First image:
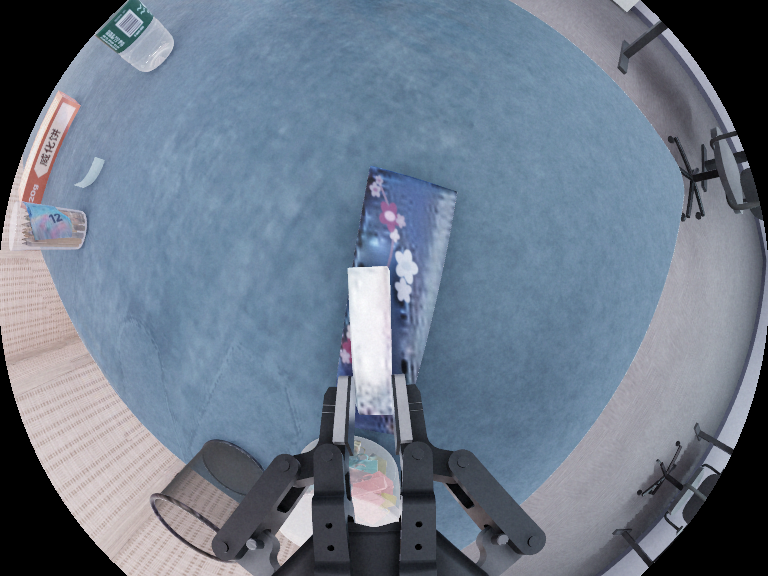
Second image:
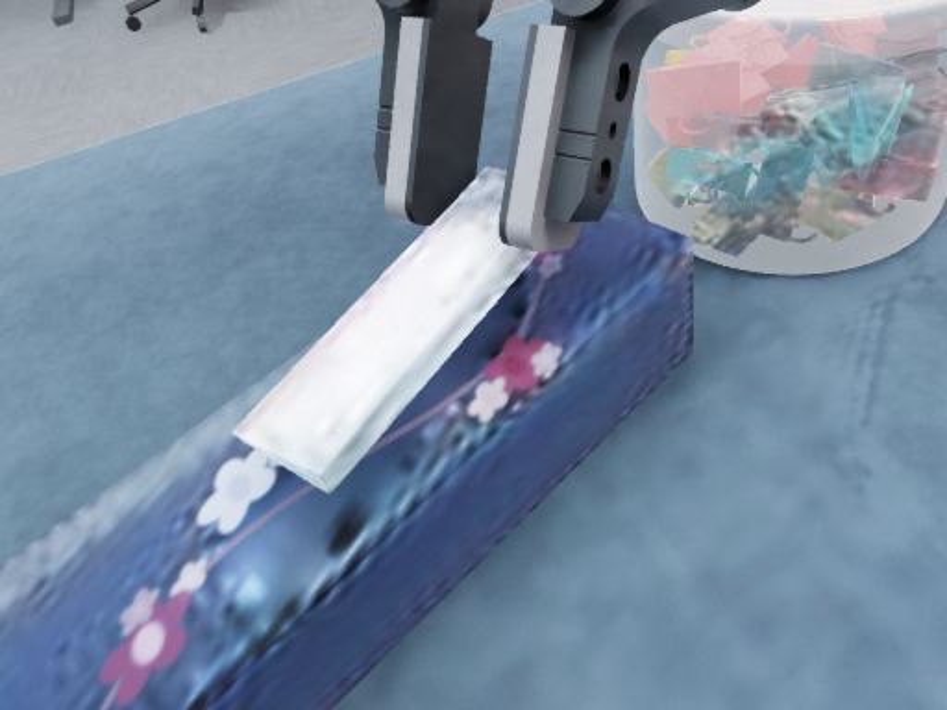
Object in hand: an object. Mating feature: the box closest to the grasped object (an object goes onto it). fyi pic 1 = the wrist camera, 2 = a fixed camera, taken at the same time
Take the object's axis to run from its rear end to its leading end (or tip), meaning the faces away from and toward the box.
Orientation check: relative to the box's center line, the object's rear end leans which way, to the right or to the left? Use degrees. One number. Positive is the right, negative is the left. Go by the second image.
-1
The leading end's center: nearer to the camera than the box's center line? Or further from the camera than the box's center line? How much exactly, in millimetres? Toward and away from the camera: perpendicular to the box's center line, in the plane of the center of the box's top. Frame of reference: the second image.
further, 2 mm
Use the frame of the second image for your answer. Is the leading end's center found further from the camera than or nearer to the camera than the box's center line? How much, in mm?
further, 2 mm
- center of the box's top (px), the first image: (386, 310)
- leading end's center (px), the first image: (371, 342)
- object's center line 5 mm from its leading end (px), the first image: (371, 345)
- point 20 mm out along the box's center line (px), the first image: (387, 317)
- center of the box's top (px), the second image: (367, 412)
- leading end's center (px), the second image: (426, 320)
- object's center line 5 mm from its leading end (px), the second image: (420, 300)
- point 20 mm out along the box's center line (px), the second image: (338, 342)
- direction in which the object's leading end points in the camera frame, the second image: [0.18, 0.69, 0.70]
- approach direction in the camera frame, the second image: [0.16, 0.69, 0.70]
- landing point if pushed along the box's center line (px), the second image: (443, 377)
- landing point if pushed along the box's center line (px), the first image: (372, 335)
